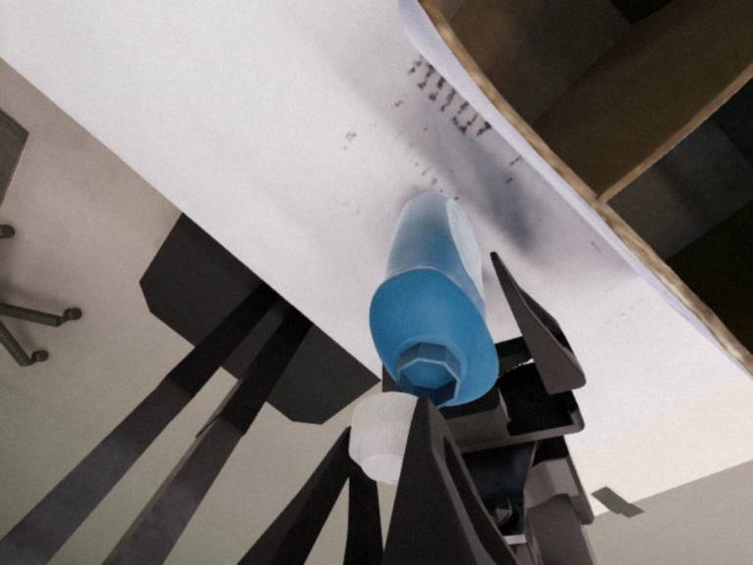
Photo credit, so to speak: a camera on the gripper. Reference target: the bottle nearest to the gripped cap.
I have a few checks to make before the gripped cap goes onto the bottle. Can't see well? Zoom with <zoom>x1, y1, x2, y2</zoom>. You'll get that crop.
<zoom>270, 310, 450, 490</zoom>
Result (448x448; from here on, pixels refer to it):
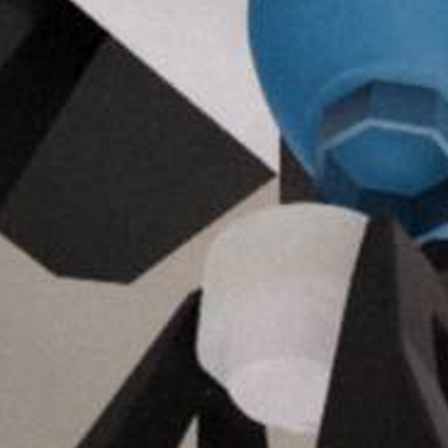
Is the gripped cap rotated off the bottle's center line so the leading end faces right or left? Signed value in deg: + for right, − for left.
-9.9
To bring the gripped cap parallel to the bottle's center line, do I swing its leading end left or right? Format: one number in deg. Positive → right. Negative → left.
9.9
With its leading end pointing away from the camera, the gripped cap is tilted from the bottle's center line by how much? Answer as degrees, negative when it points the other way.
-7.5
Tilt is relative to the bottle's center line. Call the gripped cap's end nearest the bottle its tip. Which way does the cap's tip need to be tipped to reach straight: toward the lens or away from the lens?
Away from the lens, by 7.5°.
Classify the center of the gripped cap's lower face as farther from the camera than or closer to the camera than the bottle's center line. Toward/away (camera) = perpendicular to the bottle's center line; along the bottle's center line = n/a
Farther
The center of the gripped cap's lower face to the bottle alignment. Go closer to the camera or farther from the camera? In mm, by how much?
Closer, 12.1 mm
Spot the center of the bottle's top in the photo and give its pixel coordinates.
[390, 185]
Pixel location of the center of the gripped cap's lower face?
[305, 269]
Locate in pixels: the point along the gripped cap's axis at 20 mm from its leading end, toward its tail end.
[309, 393]
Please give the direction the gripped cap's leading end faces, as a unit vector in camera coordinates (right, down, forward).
[0.01, -0.56, 0.83]
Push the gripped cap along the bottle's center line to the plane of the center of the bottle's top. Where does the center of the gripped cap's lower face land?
[312, 229]
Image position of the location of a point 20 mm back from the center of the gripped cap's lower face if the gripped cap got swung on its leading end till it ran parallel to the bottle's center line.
[285, 379]
